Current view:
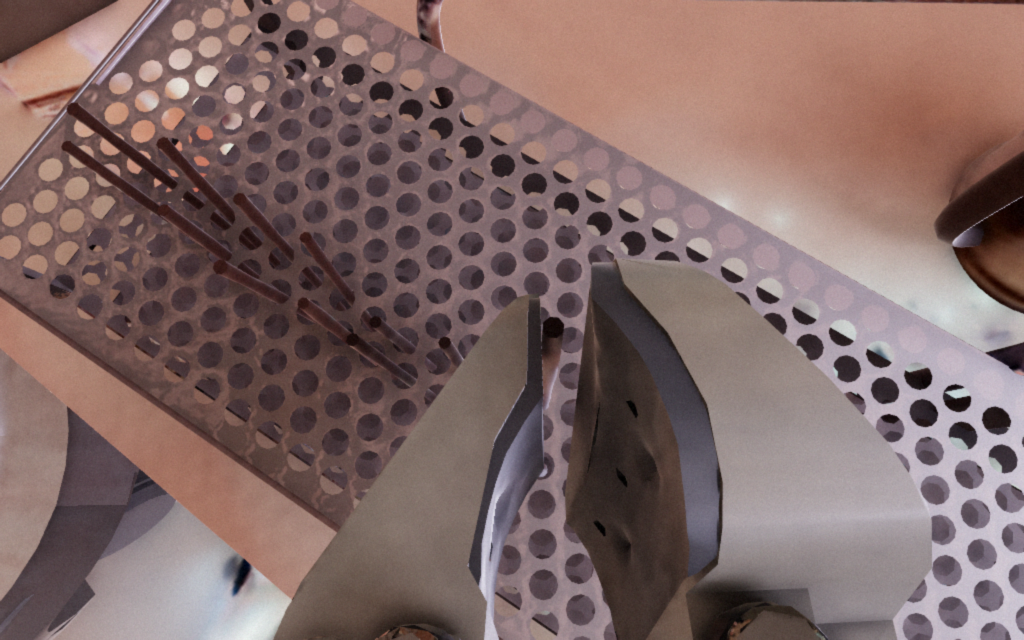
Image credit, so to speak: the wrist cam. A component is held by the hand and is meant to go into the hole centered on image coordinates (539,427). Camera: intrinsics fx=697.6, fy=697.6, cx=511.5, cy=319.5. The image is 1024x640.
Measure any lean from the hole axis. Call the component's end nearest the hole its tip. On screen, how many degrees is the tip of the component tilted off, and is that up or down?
2°, up
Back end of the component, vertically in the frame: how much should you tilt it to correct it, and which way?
2°, up
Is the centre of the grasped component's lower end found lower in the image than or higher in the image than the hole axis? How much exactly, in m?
higher, 0.006 m
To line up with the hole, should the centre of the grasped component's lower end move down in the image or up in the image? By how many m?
down, 0.006 m
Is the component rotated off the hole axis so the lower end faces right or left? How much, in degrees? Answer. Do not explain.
0°
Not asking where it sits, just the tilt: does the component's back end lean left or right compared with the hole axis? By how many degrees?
0°
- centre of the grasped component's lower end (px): (543, 404)
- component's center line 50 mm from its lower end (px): (545, 386)
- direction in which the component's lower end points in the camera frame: [0.03, 0.20, 0.98]
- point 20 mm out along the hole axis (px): (539, 422)
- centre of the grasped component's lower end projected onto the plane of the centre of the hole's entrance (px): (543, 406)
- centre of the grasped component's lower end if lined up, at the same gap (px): (539, 426)
